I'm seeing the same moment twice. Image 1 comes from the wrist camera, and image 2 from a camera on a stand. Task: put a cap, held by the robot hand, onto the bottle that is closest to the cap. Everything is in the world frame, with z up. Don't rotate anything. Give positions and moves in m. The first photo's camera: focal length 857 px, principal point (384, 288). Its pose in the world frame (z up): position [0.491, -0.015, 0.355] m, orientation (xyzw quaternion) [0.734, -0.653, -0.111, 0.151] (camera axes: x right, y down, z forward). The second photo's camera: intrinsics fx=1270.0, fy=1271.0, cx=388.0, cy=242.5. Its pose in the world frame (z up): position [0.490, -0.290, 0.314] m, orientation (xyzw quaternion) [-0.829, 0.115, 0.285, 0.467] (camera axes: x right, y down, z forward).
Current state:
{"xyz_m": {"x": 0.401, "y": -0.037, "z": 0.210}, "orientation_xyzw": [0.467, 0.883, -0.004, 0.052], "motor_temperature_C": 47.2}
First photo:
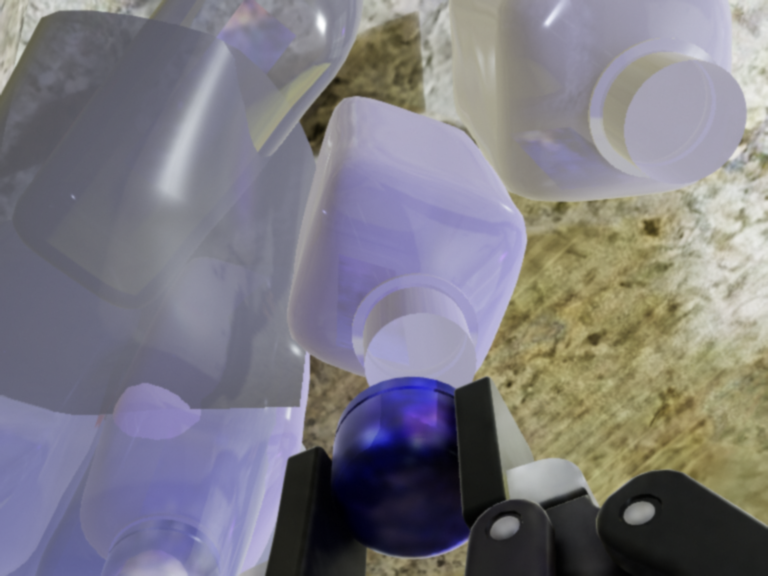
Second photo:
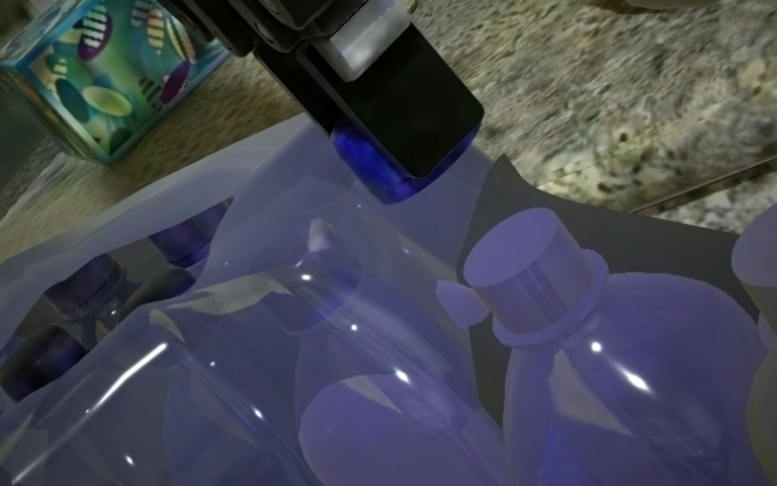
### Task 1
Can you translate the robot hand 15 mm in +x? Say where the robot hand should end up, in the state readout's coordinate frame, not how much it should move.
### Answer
{"x": 0.416, "y": -0.037, "z": 0.210}

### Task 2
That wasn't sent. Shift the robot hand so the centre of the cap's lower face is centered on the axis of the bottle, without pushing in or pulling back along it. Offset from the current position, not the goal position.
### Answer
{"x": 0.003, "y": -0.004, "z": 0.000}
